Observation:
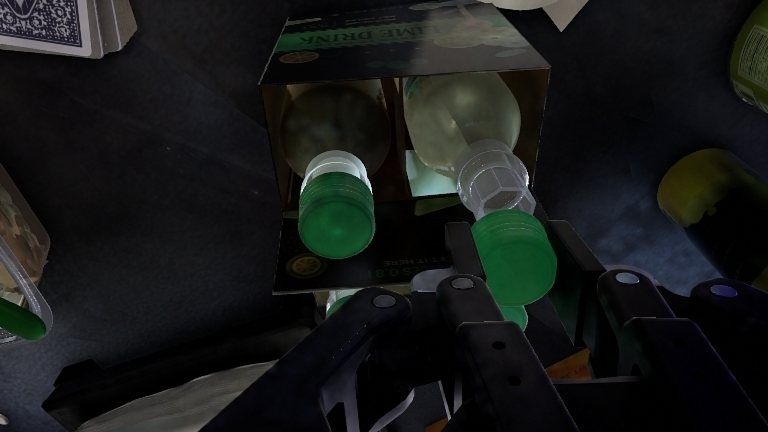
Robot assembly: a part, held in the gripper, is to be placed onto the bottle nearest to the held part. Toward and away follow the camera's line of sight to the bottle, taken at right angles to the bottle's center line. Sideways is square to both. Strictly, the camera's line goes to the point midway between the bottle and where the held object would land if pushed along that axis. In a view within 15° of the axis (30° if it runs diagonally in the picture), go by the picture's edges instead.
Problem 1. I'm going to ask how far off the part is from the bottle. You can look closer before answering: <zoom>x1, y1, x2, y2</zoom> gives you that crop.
<zoom>440, 140, 600, 300</zoom>
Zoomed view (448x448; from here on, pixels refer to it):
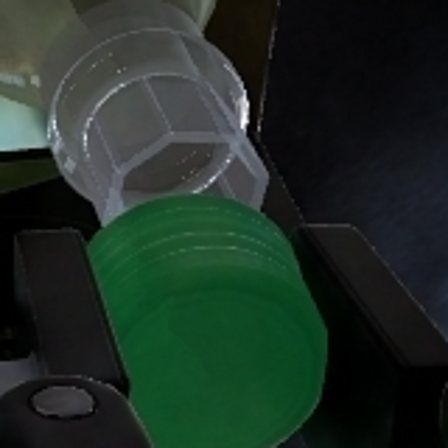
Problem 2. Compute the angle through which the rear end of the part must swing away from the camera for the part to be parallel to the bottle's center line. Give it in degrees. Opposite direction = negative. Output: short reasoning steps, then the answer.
If it were straight, the part would be seen about 40° from end-on
It's seen about 33° from end-on
Its rear end leans 40 - 33 = 7° closer to the camera, so its leading end points farther from the camera
=> 7
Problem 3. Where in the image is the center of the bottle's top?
(185, 200)
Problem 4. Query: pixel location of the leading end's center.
(180, 285)
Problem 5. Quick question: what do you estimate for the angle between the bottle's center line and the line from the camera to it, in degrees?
38
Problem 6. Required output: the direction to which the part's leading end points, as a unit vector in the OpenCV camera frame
[0.02, -0.48, 0.88]
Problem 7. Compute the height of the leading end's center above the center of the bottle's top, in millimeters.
12.6
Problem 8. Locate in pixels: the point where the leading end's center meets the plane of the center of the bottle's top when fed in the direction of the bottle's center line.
(152, 222)
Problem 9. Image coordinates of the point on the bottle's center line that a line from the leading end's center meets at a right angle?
(215, 263)
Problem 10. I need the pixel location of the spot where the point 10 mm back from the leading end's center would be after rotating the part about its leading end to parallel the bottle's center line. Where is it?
(205, 341)
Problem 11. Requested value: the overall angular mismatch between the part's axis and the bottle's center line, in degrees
8
